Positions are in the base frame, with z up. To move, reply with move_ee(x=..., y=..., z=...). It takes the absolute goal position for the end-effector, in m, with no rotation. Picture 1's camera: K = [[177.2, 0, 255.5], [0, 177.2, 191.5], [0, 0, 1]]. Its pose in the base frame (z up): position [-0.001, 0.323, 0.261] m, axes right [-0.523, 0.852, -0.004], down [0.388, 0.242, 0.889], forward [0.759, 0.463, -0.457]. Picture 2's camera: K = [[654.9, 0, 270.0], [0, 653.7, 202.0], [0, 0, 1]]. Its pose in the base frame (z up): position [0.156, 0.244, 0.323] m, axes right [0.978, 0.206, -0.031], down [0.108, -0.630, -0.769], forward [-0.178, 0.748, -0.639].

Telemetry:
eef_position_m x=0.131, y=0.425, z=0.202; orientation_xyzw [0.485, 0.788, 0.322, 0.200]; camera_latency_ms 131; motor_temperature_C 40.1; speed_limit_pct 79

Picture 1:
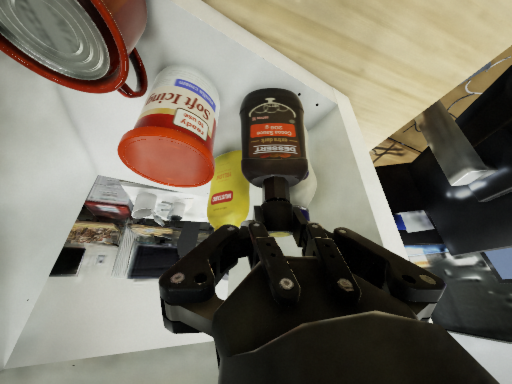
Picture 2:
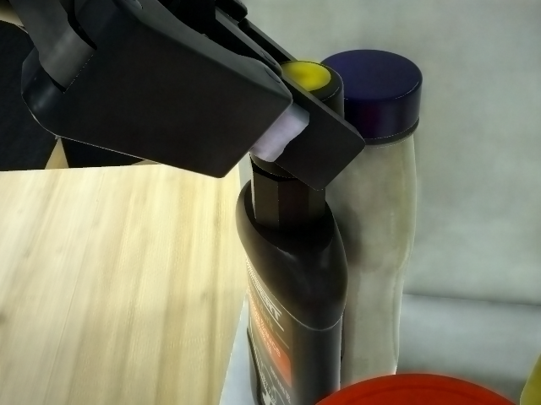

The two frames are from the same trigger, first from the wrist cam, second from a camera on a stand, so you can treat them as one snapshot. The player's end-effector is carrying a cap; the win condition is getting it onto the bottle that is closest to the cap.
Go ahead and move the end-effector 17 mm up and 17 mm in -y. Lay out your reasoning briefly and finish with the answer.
Now at x=0.131, y=0.425, z=0.202
Move by x=0.000, y=-0.017, z=0.017
x: 0.131 + 0.000 = 0.131
y: 0.425 - 0.017 = 0.408
z: 0.202 + 0.017 = 0.219
Final answer: move_ee(x=0.131, y=0.408, z=0.219)
